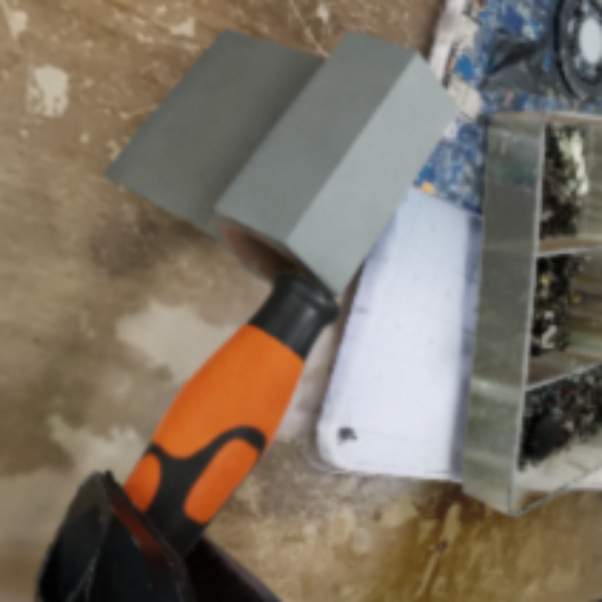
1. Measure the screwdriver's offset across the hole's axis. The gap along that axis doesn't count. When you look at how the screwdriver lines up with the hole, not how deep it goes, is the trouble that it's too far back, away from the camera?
No
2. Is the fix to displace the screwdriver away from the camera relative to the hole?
Yes
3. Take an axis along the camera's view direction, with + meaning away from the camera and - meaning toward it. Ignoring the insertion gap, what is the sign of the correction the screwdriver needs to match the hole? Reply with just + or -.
+
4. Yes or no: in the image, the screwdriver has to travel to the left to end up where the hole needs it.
Yes
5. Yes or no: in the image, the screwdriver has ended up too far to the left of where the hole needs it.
No
